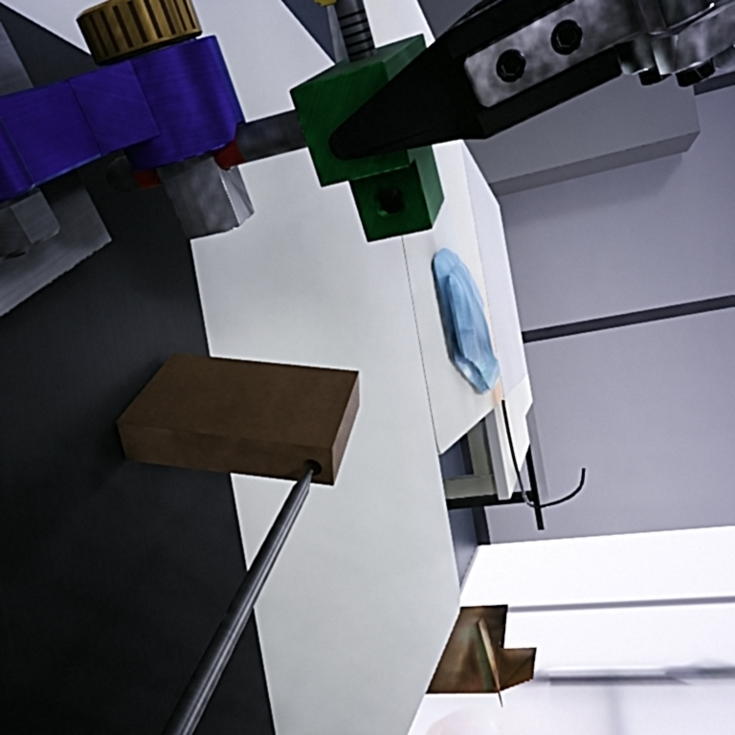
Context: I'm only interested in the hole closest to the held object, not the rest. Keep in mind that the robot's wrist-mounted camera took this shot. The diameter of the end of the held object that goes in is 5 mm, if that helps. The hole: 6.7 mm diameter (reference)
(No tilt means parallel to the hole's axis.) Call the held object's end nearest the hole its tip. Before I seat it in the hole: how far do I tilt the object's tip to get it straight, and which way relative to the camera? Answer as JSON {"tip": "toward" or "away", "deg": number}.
{"tip": "toward", "deg": 9.4}
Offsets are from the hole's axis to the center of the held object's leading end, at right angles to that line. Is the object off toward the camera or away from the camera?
toward the camera
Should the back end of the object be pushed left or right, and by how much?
Right, 3.7°
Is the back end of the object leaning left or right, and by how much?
Left, 3.7°
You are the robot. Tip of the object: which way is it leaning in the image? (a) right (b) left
a
